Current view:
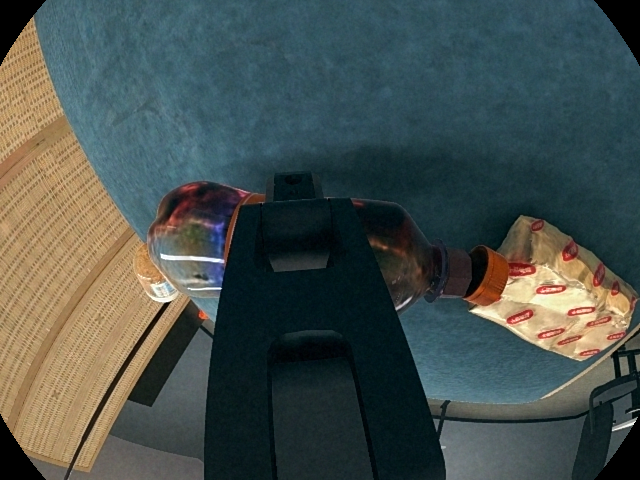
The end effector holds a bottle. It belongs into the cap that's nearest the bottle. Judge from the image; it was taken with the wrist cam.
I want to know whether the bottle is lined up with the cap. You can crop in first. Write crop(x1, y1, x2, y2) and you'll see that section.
crop(360, 180, 510, 330)
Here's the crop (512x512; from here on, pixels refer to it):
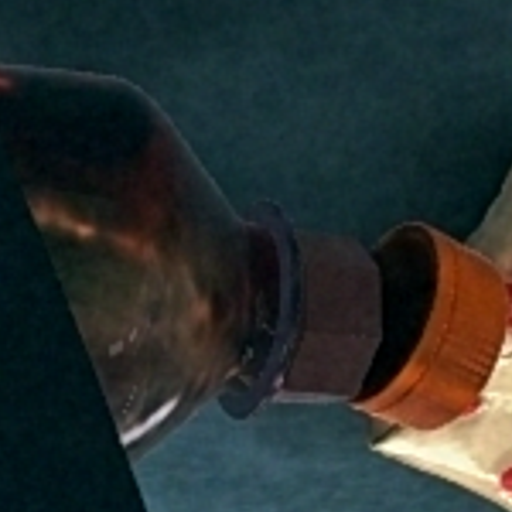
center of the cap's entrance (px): (381, 312)
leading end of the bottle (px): (342, 322)
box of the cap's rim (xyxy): [335, 233, 431, 392]
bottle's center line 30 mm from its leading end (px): (157, 301)
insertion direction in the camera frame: [0.92, 0.38, -0.11]
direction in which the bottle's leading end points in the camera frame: [0.99, 0.13, -0.09]
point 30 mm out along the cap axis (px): (222, 240)
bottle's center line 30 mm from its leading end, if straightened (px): (170, 246)
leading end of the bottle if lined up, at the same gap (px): (339, 292)
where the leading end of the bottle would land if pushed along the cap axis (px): (384, 341)
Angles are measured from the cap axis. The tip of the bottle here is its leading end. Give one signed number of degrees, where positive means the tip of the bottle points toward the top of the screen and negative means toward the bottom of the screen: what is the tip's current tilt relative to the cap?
15
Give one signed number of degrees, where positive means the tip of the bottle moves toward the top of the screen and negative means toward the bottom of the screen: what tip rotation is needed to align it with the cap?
-15
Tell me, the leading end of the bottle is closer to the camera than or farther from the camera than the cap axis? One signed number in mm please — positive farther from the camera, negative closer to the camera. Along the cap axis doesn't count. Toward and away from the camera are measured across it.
-5
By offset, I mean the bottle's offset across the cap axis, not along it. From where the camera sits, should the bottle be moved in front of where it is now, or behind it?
behind
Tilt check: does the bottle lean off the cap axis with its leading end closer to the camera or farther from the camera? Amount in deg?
farther, 2 deg
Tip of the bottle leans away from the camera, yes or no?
Yes
